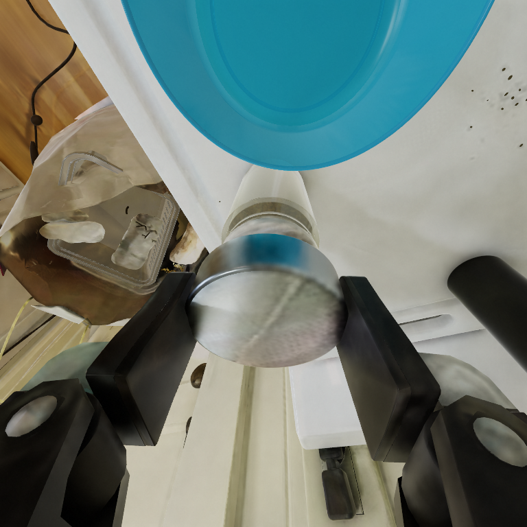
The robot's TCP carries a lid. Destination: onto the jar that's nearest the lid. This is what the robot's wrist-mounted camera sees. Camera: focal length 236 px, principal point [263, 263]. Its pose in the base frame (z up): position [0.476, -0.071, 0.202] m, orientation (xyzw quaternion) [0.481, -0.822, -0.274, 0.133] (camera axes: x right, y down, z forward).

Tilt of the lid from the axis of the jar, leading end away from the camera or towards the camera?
towards
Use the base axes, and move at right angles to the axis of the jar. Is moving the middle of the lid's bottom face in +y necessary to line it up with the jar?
yes
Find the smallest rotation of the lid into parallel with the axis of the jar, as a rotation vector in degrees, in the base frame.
[2, 3, 0]
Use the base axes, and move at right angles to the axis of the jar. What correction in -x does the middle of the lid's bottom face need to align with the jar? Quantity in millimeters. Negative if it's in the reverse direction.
1.7
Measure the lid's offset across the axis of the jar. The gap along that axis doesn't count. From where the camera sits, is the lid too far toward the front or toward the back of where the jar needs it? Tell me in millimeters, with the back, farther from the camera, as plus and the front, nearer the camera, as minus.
-1.8 mm
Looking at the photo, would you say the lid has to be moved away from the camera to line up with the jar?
Yes
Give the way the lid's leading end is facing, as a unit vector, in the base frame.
[0.05, -0.04, -1.00]
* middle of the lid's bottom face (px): [267, 291]
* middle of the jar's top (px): [268, 272]
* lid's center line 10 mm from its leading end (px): [265, 317]
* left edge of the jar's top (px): [216, 269]
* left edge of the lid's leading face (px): [197, 288]
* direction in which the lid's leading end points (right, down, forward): [0.05, -0.63, 0.77]
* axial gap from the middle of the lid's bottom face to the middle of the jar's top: 12.7 mm
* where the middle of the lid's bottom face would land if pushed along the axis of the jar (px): [268, 268]
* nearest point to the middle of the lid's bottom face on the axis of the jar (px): [267, 295]
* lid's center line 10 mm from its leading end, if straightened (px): [265, 315]
